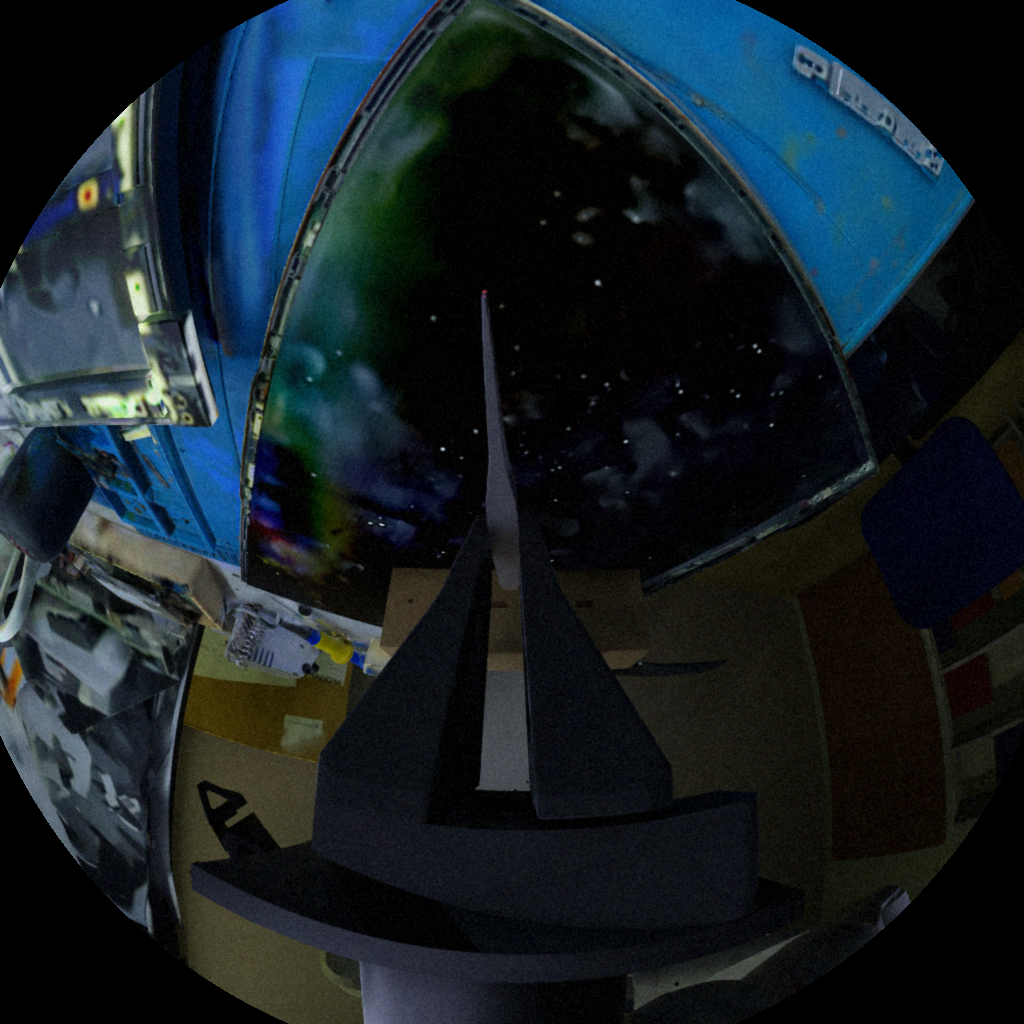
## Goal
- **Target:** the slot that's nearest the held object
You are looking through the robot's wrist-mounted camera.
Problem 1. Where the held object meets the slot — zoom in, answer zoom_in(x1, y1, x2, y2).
zoom_in(470, 530, 570, 630)
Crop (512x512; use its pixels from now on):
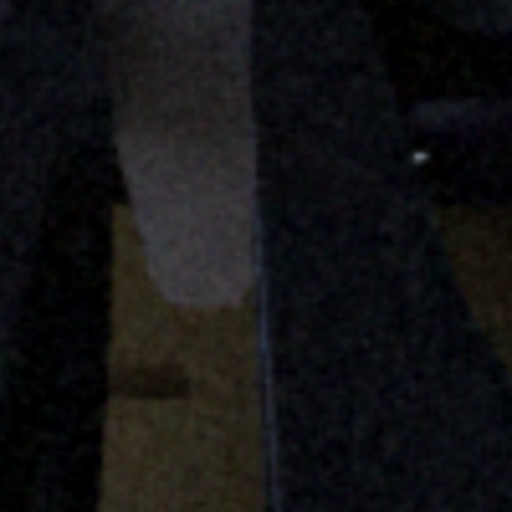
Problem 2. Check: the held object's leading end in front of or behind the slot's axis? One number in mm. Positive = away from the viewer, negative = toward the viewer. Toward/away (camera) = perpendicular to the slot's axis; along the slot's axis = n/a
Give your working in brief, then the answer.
Leading end at (205, 291), slot at (135, 379)
Gap along the axis ≈ 24.6 mm
Pushed straight in, it lands at (210, 403)
Its miss has a component of 30.6 px toward the viewer
Scale that way ≈ 10.23 px/mm
Offset = 30.6 / 10.23 = 3.0 mm
=> -3.0
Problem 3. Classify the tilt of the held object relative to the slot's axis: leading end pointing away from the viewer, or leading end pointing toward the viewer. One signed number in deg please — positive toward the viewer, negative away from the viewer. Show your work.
If it were straight, the held object would be seen about 24° from end-on
It's seen about 19° from end-on
Its rear end leans 24 - 19 = 5° toward the viewer, so its leading end points away from the viewer
=> -5
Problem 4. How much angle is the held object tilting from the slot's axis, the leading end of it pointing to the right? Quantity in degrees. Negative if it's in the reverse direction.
1
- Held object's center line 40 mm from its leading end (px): (184, 80)
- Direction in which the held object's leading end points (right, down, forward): [0.03, 0.49, 0.87]
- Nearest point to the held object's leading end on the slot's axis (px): (119, 264)
